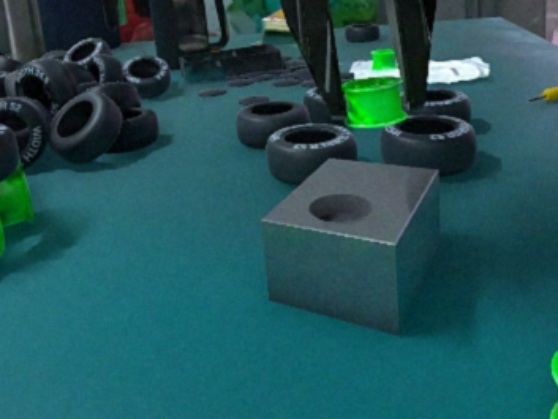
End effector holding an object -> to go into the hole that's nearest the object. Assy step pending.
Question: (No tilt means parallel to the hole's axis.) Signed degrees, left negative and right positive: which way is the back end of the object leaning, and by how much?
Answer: -4°

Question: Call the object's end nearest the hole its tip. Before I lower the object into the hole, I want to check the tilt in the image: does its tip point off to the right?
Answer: Yes

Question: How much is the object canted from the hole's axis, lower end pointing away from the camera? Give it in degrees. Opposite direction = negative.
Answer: -2

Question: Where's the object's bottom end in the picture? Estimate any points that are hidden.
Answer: [375, 119]

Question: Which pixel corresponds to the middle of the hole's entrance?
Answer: [340, 207]

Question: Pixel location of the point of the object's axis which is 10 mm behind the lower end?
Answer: [371, 89]

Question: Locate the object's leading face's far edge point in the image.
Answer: [374, 111]

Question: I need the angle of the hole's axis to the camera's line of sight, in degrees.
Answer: 64

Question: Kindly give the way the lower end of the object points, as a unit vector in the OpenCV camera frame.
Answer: [0.17, 0.97, 0.15]

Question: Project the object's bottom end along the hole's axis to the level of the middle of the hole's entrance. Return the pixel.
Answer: [379, 205]
